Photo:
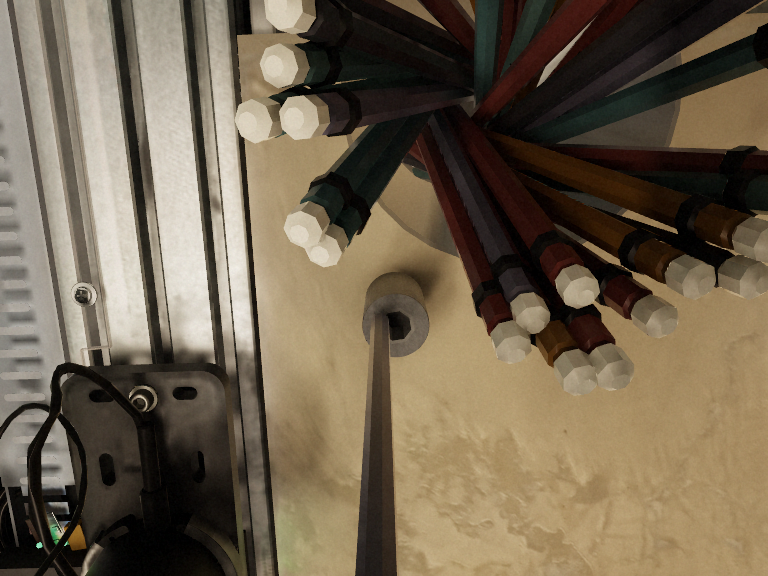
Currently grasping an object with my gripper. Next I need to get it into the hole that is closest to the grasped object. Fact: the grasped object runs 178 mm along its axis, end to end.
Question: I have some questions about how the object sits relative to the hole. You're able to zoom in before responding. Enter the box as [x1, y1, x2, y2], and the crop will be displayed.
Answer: [320, 270, 430, 380]
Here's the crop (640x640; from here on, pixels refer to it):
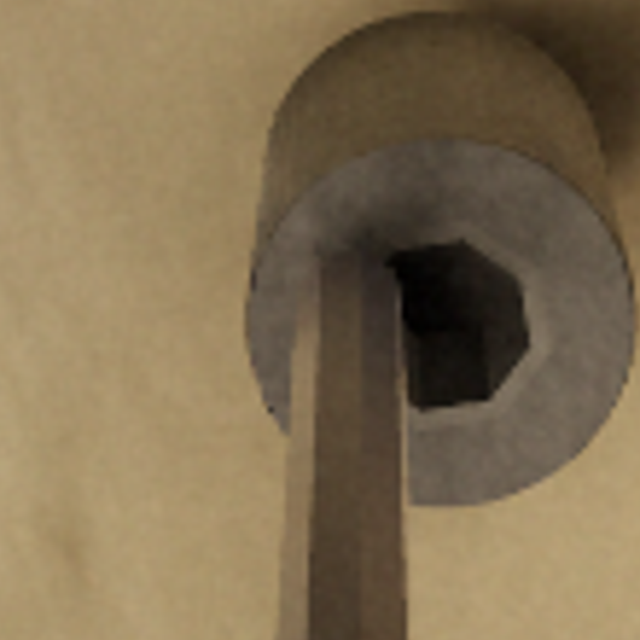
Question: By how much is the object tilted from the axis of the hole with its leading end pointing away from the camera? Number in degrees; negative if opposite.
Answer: +1
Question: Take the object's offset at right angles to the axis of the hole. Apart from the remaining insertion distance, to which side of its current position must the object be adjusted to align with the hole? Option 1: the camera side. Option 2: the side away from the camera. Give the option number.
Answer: 2
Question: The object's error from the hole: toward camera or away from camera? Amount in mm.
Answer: Toward camera, 3 mm.
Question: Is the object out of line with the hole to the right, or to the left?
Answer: left
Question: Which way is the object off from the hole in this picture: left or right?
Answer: left
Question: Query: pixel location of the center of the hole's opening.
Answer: (441, 326)
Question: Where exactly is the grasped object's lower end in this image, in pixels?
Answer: (349, 295)
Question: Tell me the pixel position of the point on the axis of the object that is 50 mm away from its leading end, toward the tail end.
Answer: (347, 553)
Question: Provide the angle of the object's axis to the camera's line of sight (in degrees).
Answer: 16 degrees
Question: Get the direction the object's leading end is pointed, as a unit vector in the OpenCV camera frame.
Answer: [0.00, -0.23, 0.97]
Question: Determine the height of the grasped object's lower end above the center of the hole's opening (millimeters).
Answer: 2 mm
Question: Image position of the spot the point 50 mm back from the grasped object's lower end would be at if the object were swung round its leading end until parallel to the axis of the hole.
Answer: (343, 562)
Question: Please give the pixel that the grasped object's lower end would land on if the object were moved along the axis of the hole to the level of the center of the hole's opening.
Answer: (350, 285)
